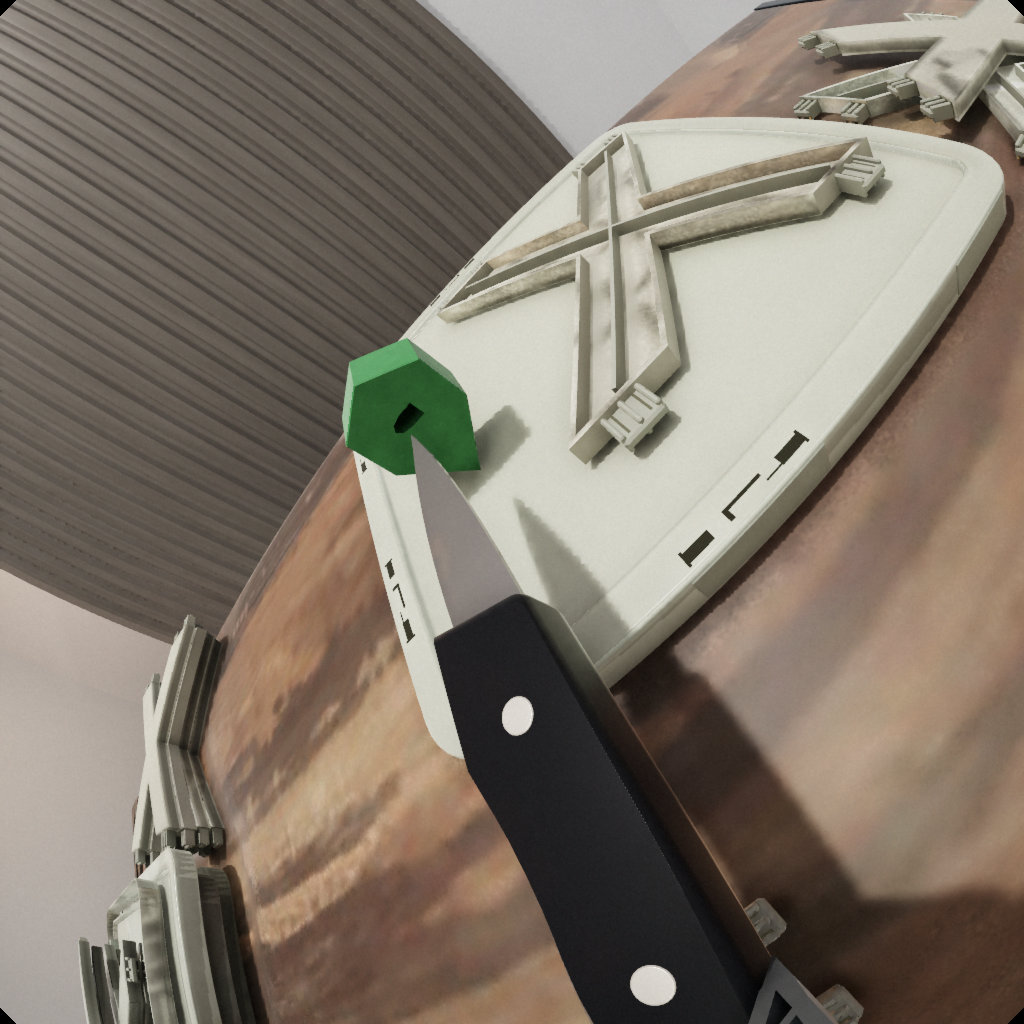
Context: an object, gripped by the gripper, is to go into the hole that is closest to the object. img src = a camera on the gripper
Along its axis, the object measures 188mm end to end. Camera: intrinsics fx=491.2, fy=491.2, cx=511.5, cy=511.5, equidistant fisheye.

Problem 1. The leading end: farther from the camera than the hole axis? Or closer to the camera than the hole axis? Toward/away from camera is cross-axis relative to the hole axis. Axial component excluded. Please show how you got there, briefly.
Leading end at (412, 435), hole at (406, 420)
Gap along the axis ≈ 15.4 mm
Pushed straight in, it lands at (403, 412)
Its miss has a component of 8.8 px closer to the camera
Scale that way ≈ 2.85 px/mm
Offset = 8.8 / 2.85 = 3.1 mm
Answer: Closer
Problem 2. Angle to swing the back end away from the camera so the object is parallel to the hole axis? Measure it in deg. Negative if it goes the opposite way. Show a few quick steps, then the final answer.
If it were straight, the object would be seen about 30° from end-on
It's seen about 30° from end-on
Its back end leans 30 - 30 = 0°
Answer: 0
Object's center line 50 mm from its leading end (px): (458, 554)
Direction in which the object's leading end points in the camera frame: [-0.34, -0.59, 0.73]
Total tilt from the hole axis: 0 degrees
